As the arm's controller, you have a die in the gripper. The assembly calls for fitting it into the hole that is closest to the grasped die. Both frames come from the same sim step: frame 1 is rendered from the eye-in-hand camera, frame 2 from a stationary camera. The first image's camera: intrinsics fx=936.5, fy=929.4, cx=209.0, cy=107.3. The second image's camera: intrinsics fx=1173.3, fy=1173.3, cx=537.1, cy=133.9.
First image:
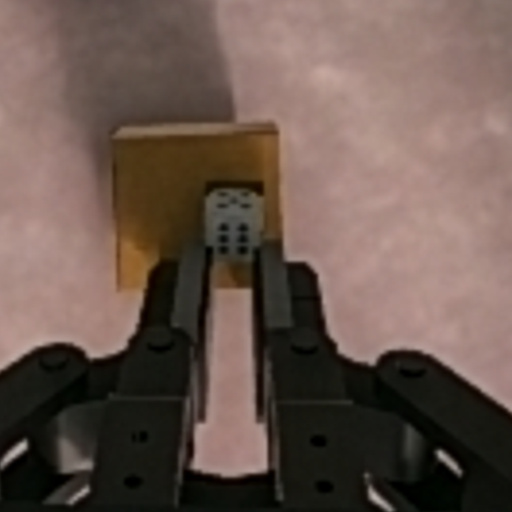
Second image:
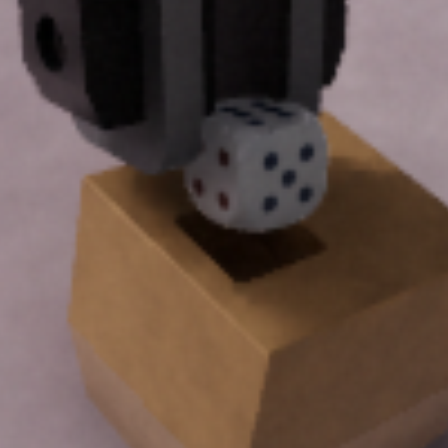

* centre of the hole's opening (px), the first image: (234, 209)
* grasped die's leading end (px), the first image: (234, 212)
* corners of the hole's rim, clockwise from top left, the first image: (203, 181), (263, 179), (265, 237), (206, 239)
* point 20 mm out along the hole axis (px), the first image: (235, 227)
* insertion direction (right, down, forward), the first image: [0.02, -0.09, 1.00]
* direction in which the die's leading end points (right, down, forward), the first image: [0.04, -0.35, 0.94]
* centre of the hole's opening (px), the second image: (251, 234)
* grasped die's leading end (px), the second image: (255, 210)
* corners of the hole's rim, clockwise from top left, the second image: (170, 219), (262, 189), (330, 249), (239, 284)
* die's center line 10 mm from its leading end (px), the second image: (257, 132)
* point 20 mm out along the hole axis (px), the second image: (278, 95)
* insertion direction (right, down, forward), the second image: [-0.27, 0.83, 0.49]
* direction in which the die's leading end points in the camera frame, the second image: [-0.09, 0.94, 0.32]
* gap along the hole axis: 3.5 mm
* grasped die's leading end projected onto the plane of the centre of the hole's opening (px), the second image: (251, 233)
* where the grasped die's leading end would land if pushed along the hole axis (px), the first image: (234, 209)

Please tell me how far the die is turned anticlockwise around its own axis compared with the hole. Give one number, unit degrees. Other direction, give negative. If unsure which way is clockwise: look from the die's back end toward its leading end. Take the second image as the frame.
-3

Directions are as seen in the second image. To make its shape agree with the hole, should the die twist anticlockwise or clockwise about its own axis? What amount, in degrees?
3° anticlockwise

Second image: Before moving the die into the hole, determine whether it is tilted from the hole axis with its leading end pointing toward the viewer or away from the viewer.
toward
